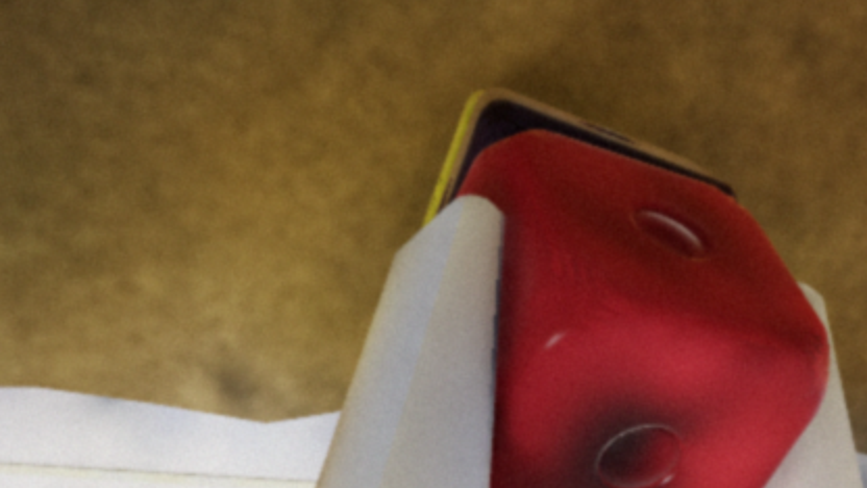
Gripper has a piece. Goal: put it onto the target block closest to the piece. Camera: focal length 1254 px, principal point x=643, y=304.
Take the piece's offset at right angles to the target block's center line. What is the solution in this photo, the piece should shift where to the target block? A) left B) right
B

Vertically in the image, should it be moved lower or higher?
Lower

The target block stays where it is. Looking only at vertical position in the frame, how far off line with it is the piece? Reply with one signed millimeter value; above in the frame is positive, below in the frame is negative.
+3.6 mm

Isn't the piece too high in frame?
Yes

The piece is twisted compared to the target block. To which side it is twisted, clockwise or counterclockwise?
Clockwise

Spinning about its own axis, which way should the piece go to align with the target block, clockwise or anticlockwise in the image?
It should go anticlockwise.

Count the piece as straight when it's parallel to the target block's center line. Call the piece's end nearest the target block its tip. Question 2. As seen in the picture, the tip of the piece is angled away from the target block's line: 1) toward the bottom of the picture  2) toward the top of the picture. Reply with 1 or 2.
2

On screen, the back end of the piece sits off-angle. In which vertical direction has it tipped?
Down

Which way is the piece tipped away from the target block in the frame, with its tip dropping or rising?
rising

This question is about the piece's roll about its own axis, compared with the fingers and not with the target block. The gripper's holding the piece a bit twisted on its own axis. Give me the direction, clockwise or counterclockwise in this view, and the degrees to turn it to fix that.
Counterclockwise, 2°

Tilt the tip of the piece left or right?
Right

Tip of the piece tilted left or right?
Left

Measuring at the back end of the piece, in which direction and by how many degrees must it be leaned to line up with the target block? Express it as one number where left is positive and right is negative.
+9°
